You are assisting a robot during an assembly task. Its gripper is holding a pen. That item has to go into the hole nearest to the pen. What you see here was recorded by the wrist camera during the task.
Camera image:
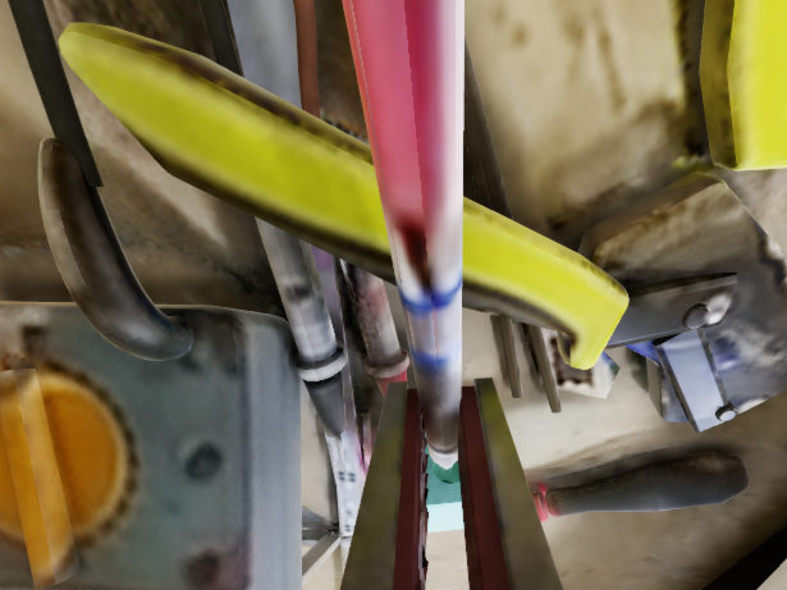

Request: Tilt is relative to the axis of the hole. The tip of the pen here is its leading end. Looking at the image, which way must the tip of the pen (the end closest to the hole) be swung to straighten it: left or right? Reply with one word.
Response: left

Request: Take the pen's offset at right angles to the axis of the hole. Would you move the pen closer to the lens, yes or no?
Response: No

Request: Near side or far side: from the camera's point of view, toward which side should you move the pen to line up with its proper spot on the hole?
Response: Far side

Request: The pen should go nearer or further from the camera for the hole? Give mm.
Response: Further, 2 mm.

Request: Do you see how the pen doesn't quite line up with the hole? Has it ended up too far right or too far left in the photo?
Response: It's ended up too far left.

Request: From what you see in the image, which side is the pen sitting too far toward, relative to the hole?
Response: The left

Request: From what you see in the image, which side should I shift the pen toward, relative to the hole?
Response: The right
